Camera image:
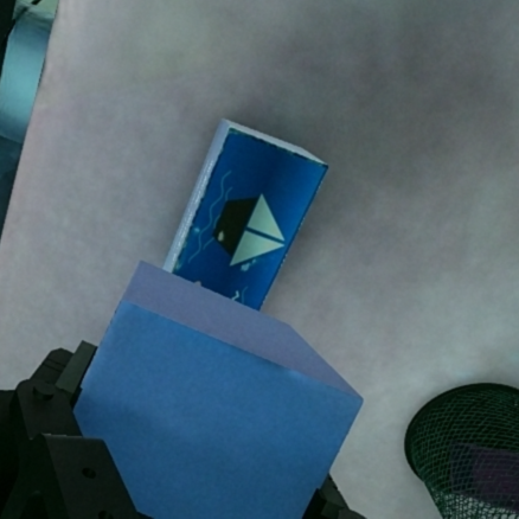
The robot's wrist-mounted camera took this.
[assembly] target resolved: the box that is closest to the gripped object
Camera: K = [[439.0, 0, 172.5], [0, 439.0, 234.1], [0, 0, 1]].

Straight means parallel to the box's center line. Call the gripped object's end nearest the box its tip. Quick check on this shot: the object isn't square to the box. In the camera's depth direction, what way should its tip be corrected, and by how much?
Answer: Toward the camera, 14.0°

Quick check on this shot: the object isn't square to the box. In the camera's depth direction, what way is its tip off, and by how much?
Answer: Away from the camera, 14.0°

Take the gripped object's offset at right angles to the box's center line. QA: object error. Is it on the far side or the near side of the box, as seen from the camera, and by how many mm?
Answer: Near side, 10.2 mm

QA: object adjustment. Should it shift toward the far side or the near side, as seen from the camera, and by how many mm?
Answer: Far side, 10.2 mm
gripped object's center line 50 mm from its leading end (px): (185, 427)
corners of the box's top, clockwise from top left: (227, 125), (332, 165), (160, 516), (83, 490)
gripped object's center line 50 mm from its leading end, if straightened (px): (170, 461)
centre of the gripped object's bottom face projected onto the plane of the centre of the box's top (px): (184, 334)
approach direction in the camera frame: [0.08, -0.31, 0.95]
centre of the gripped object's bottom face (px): (181, 365)

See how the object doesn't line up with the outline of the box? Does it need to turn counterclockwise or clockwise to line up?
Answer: counterclockwise

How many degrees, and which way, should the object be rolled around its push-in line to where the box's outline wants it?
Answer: 5.2° counterclockwise.
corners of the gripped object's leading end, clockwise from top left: (141, 255), (292, 326), (218, 471), (70, 404)
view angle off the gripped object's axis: 21.4 degrees
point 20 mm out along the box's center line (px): (186, 379)

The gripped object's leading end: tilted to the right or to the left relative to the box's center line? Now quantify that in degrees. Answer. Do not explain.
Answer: left, 4.0 degrees
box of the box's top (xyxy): [83, 125, 332, 516]
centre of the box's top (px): (188, 353)
